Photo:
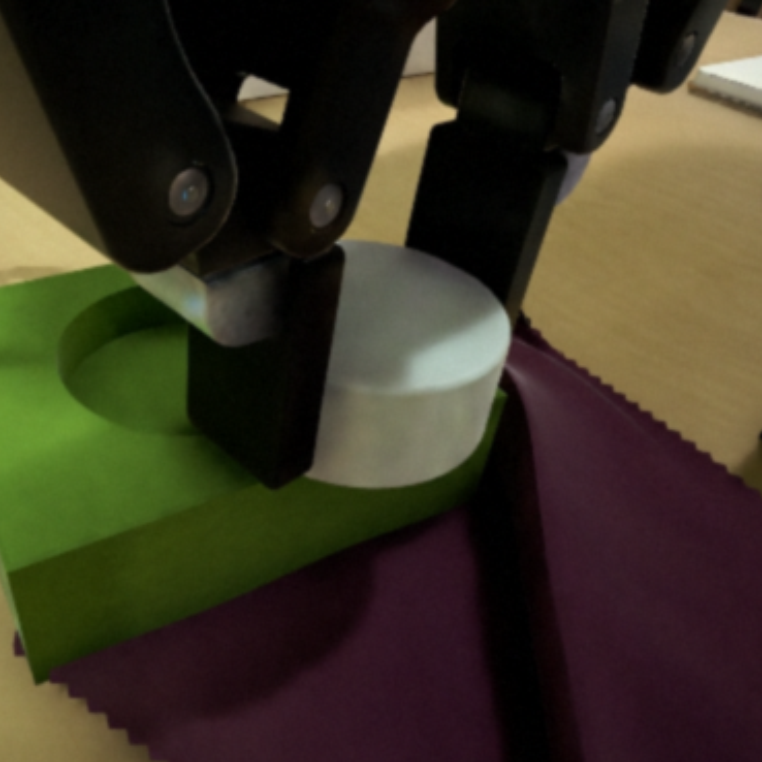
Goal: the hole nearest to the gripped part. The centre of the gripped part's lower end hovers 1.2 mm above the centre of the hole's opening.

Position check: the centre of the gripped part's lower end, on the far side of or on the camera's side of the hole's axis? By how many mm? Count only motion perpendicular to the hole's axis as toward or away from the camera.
Camera's side, 12.3 mm
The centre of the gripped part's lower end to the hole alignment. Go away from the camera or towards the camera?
Away
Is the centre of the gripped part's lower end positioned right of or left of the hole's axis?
Right
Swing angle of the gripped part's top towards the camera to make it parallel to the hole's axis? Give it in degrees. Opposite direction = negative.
1
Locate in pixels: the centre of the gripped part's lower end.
x=353, y=395
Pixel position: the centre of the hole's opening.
x=190, y=347
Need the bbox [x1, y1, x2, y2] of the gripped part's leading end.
[222, 323, 485, 489]
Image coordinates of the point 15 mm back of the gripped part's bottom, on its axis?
x=365, y=321
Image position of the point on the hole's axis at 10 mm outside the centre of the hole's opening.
x=190, y=301
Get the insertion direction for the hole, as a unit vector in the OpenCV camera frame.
[-0.05, 0.77, 0.63]
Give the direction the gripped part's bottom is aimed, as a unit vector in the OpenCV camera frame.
[-0.06, 0.78, 0.62]
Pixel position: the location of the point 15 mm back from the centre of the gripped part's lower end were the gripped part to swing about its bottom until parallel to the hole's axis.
x=364, y=322
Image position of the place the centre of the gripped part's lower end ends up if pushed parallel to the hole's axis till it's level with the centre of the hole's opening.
x=352, y=401
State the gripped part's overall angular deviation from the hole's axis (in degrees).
1 degree
